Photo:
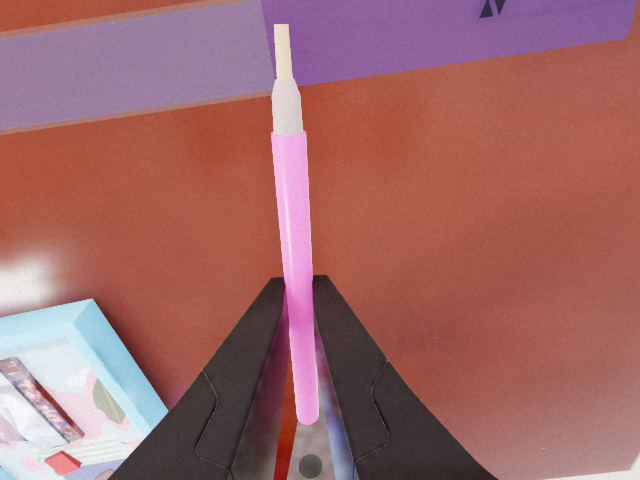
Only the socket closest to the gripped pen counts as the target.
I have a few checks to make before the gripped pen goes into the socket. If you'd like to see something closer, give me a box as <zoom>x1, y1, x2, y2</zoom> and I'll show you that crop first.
<zoom>180, 290, 370, 480</zoom>
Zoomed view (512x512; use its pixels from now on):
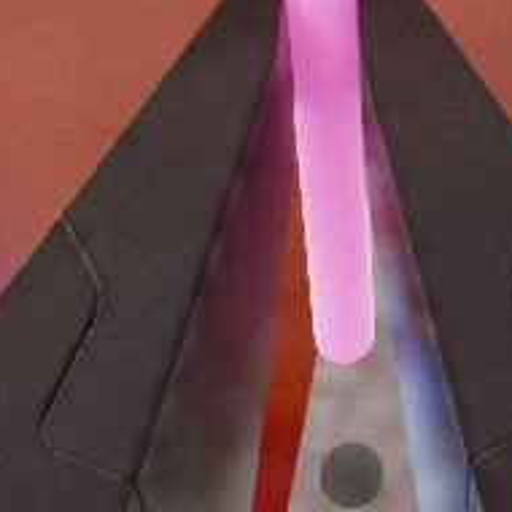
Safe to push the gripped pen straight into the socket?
No. Move the gripped pen 2.6 mm to the near side. Then guide it straight in.
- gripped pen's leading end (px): (344, 335)
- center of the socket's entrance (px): (351, 474)
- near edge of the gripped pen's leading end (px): (345, 362)
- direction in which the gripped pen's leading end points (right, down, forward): [0.03, 0.88, 0.47]
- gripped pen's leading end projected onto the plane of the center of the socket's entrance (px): (350, 454)
